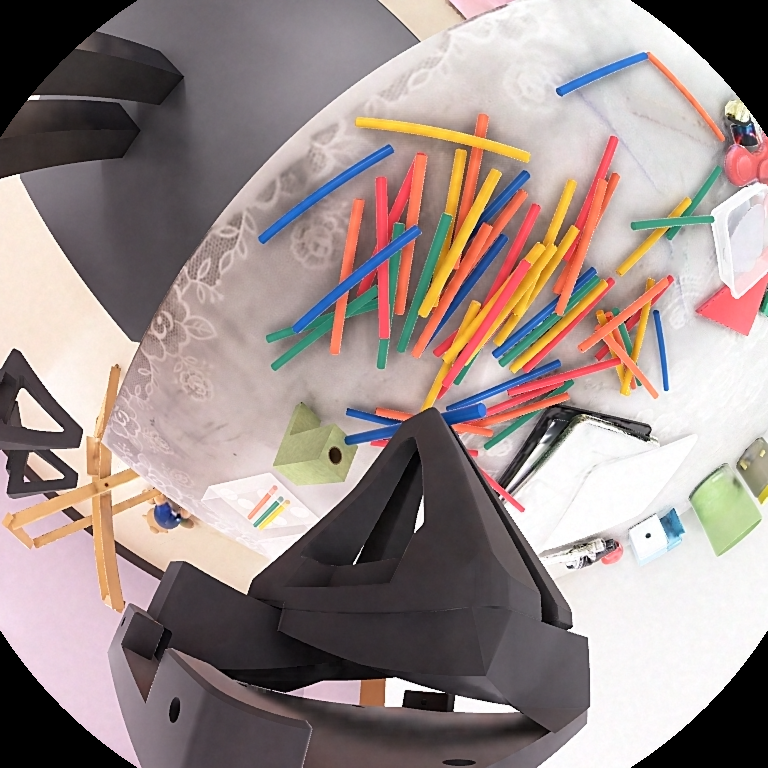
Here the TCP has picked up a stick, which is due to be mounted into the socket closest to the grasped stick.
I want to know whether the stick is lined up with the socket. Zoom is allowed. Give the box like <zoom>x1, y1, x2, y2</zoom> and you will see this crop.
<zoom>290, 400, 390, 500</zoom>
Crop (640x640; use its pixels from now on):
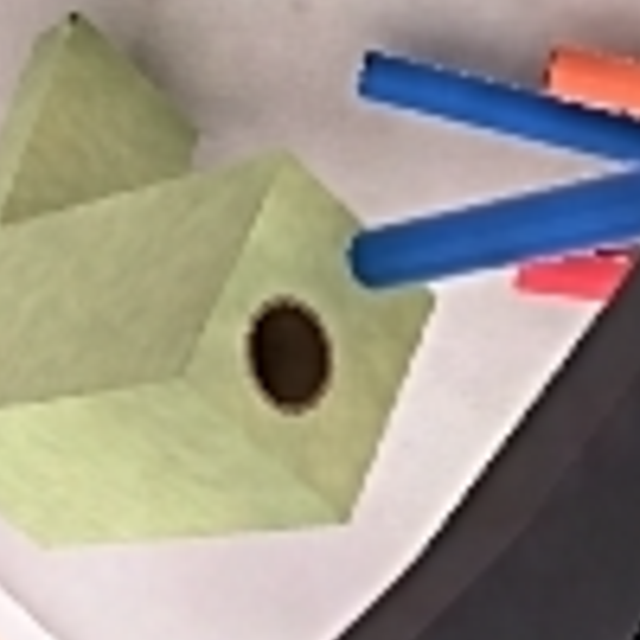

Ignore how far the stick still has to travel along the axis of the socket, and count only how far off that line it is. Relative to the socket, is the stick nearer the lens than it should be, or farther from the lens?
Farther

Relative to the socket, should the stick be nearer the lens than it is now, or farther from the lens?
Nearer

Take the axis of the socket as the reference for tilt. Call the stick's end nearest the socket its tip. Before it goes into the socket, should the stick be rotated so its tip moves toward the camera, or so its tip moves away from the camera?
It should be rotated so its tip moves toward the camera.

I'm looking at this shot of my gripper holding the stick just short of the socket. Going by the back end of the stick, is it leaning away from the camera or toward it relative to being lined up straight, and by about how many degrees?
Toward the camera, 12°
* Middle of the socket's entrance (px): [289, 355]
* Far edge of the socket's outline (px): [326, 347]
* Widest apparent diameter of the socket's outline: 104 px
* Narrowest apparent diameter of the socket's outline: 75 px
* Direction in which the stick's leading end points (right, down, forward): [-0.64, 0.26, 0.72]
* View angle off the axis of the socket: 43°

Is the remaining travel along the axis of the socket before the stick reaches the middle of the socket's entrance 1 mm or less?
Yes
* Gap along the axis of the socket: 0.5 mm
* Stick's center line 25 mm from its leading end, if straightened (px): [633, 200]
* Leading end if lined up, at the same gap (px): [294, 354]
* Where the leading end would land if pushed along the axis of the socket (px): [367, 261]
